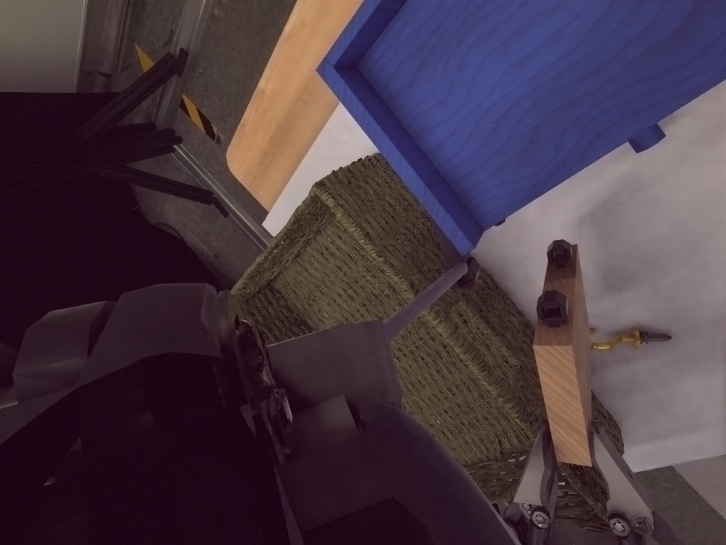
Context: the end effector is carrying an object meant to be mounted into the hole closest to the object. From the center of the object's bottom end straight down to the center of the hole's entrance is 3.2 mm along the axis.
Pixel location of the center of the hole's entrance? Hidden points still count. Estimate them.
(461, 277)

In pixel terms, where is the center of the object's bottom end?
(464, 265)

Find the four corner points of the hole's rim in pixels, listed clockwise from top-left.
(451, 275), (463, 268), (471, 280), (460, 286)

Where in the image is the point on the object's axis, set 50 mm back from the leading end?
(422, 302)

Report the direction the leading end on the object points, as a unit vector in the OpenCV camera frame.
[0.55, -0.31, 0.78]

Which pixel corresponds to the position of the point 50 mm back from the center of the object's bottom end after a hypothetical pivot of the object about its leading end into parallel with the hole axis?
(434, 319)

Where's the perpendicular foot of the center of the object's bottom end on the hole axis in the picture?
(459, 280)

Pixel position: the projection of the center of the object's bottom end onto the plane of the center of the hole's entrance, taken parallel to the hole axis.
(466, 262)

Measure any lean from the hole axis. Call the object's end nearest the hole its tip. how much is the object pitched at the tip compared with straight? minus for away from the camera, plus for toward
-4.7°

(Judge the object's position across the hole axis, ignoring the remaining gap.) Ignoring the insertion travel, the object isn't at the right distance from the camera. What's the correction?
Move it farther from the camera.

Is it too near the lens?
Yes

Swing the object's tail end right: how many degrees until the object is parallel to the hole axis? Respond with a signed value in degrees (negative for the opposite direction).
8.3

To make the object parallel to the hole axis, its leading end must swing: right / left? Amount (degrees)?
Left, 8.3°
